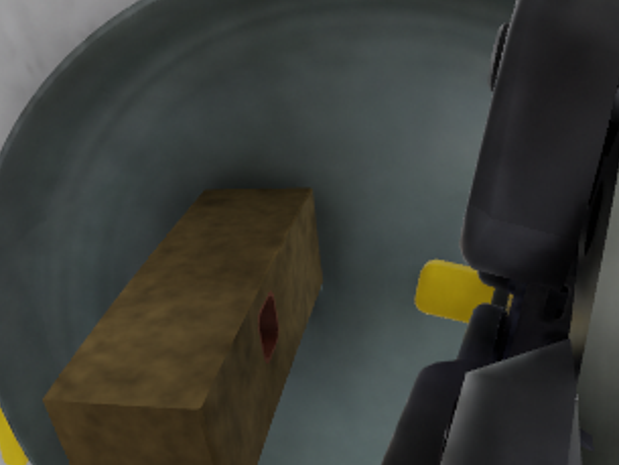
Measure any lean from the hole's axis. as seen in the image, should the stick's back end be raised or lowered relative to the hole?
it should be raised.
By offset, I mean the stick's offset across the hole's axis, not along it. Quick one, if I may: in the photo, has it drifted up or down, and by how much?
Up, 10 mm
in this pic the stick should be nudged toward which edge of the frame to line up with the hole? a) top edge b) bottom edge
b
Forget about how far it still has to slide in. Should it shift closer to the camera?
Yes
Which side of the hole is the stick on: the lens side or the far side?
the far side
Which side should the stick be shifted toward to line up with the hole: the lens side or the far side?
the lens side
